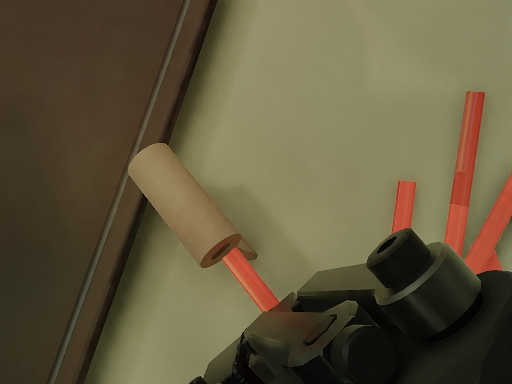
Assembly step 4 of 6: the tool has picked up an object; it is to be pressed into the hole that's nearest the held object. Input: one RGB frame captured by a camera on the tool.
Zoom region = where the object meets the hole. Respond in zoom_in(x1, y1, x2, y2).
zoom_in(200, 210, 320, 330)
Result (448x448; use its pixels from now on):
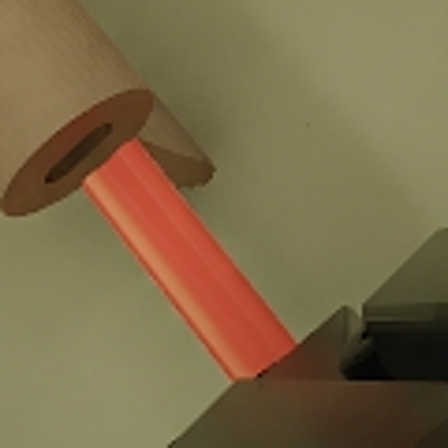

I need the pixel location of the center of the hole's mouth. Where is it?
(78, 153)

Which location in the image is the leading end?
(109, 163)

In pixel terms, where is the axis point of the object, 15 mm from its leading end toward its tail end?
(211, 294)

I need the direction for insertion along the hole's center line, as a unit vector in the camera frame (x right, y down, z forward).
[-0.62, -0.71, 0.35]

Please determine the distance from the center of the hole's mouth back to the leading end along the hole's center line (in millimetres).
3.2

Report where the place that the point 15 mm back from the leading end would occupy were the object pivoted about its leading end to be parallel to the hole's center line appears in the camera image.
(213, 293)

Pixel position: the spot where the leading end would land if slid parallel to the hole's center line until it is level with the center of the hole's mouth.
(88, 137)

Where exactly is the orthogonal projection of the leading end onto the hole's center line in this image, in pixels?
(100, 179)
